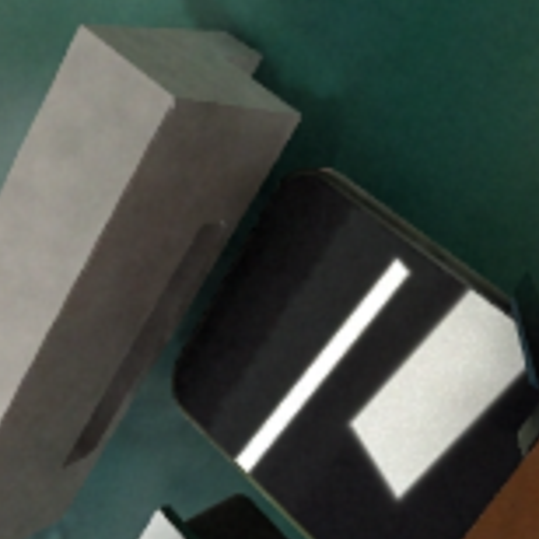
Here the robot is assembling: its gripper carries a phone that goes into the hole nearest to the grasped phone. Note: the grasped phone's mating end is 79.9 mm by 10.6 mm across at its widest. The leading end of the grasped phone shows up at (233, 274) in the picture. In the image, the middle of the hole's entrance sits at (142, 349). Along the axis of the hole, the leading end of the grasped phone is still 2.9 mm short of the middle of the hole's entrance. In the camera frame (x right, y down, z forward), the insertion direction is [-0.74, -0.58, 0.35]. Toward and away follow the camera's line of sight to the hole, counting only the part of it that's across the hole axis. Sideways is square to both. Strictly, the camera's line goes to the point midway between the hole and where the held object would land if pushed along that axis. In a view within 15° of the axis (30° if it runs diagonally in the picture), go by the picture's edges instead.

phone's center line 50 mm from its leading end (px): (373, 395)
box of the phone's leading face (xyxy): [169, 169, 297, 372]
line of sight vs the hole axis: 68.0°
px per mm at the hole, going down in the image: 4.0
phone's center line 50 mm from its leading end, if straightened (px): (374, 397)
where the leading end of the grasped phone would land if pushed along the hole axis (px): (225, 268)
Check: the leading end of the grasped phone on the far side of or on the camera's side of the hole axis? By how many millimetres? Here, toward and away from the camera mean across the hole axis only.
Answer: Can't tell exactly from this view: somewhere between 2.0 mm to the camera's side and 9.0 mm to the far side. A closer look or another angle would help.
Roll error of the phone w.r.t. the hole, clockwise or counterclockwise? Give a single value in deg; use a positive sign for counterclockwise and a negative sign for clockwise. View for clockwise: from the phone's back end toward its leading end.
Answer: -0.7
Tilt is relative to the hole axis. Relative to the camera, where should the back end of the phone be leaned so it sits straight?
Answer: Away from the camera
